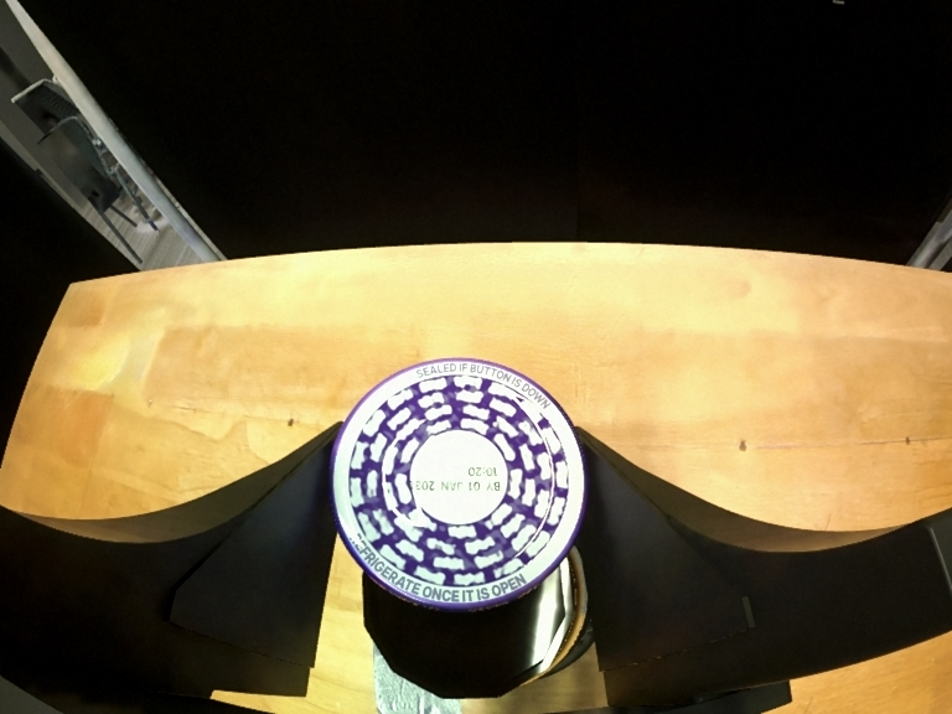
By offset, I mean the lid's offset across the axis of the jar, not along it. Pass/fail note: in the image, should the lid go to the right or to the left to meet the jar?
To the left
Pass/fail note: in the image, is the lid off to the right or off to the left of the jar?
Off to the right
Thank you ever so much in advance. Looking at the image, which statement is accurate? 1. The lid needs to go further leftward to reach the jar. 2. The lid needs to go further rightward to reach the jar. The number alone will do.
1
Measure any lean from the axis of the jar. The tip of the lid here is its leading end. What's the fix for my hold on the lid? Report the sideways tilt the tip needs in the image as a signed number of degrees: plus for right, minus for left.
13°
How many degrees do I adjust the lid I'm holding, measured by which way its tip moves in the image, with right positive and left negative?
13°
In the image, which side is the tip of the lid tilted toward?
Left
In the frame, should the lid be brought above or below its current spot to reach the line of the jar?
Below
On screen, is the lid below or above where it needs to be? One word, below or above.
above
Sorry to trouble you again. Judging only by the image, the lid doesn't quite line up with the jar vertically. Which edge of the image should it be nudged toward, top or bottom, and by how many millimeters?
Bottom, 30.3 mm
